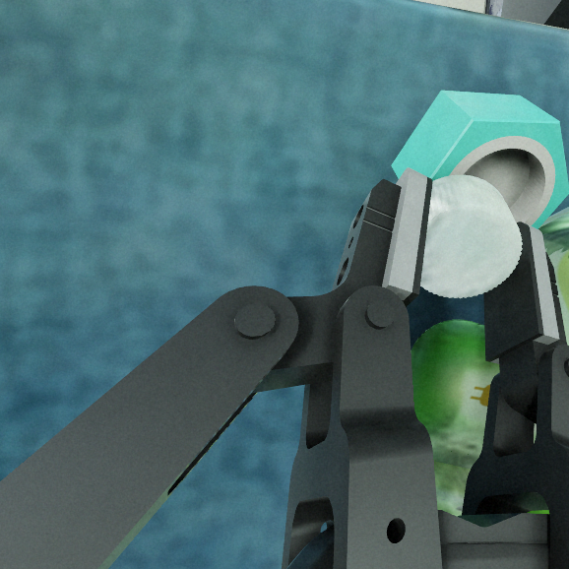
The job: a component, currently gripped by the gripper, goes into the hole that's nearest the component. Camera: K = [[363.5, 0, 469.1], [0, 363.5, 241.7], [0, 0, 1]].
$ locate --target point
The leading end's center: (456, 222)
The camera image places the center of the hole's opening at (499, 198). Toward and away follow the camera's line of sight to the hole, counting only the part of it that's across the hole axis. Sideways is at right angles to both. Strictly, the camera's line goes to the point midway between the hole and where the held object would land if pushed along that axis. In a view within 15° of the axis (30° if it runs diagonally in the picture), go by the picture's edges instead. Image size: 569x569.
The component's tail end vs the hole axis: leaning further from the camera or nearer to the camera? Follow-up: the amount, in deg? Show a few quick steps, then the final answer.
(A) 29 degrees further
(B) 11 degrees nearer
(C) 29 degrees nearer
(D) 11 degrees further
Leading end at (456, 222)
10 mm back along its center line: (461, 241)
If it were straight, that would be at (469, 242)
The difference has a component of 4.7 px nearer to the camera
At about 2.47 px/mm, that's 4.7 / 2.47 = 1.9 mm
Its tail end leans asin(1.9 / 10) = 11° that way, so its leading end points further from the camera
So: B

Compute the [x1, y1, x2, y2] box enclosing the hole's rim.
[450, 148, 545, 240]

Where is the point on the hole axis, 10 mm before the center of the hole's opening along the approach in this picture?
(514, 214)

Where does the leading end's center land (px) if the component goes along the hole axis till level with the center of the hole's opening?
(450, 213)
